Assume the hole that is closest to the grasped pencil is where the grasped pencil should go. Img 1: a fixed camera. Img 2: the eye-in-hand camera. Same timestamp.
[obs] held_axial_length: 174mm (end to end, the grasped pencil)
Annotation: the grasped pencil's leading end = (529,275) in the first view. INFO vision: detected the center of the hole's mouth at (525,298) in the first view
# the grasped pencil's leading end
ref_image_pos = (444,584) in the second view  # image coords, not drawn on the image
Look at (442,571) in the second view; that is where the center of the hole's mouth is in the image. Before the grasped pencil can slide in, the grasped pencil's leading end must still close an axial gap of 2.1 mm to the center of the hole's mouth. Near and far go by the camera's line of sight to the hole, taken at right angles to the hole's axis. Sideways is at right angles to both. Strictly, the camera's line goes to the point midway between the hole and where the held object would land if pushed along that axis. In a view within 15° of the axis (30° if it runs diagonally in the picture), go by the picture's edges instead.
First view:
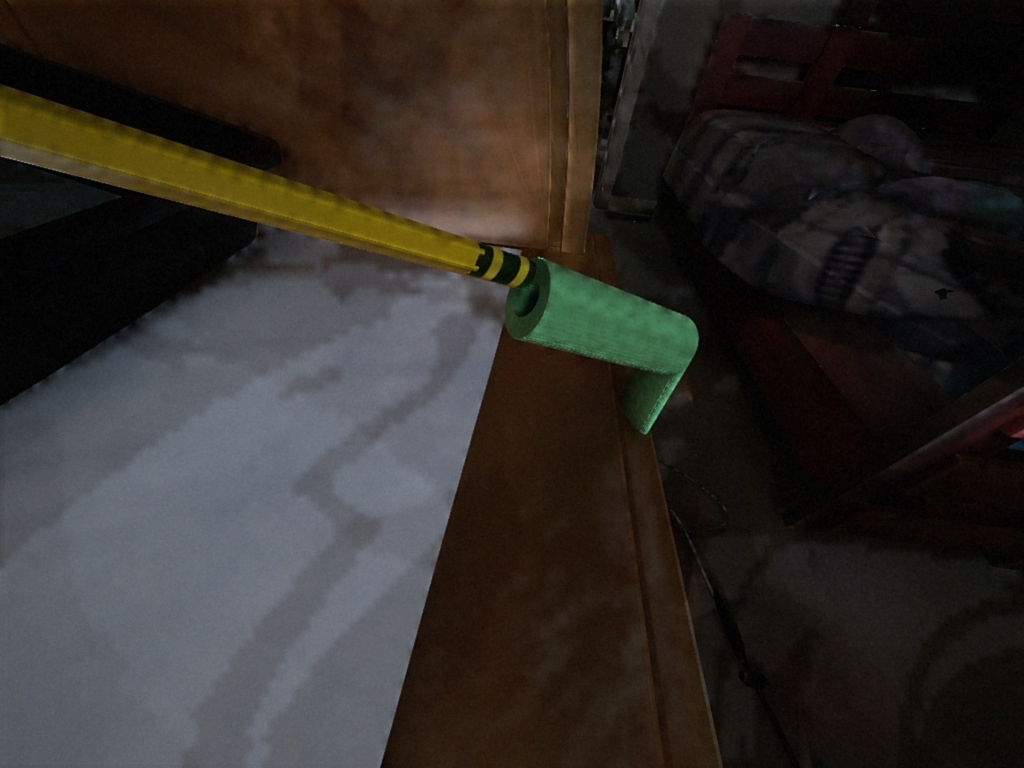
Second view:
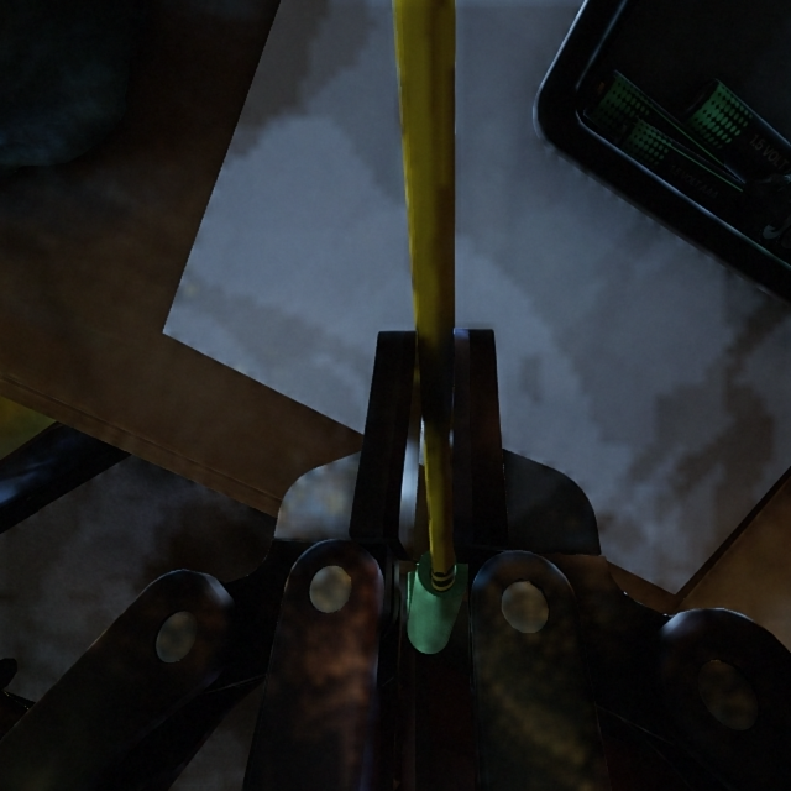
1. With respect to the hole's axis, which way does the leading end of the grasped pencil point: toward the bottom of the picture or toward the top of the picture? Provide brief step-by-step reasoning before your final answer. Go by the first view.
Leading end at (529,275)
50 mm back along its center line: (236,189)
If it were straight, that would be at (243,171)
The difference has a component of 20.9 px toward the bottom of the picture
At about 7.78 px/mm, that's 20.9 / 7.78 = 2.7 mm
Its rear end leans asin(2.7 / 50) = 3° that way, so its leading end points toward the top of the picture
So: up

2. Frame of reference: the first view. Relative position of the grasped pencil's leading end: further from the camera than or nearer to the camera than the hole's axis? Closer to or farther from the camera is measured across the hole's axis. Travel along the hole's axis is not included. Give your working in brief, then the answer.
The first view: leading end at (529,275), hole at (525,298)
The second view: leading end at (444,584), hole at (442,571)
Let g be the gap along the axis, d the offset away from the first view's camera, and s the offset downward in the first view
s ≈ -5.1 mm
In the first view it looks 0.8 mm out along the axis: 0.87 g + 0.5 d + 0.02 s = 0.8
In the second view it looks 1.6 mm across the axis (right is positive): 0.79 d - 0.61 s = 1.6
Solving: g = 2.1 mm, d = -1.9 mm
So: nearer

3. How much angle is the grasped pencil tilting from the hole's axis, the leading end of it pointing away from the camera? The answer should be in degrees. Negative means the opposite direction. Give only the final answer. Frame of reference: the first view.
7
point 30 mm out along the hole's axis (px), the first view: (391,255)
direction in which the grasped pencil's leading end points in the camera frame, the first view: [0.80, 0.04, 0.60]
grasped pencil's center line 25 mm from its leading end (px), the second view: (443,545)
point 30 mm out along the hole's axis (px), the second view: (454,524)
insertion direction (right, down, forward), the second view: [-0.05, 0.77, 0.63]
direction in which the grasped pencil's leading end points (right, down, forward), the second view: [0.09, 0.78, 0.62]
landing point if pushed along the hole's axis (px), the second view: (443,586)
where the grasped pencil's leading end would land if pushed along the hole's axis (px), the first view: (536,277)
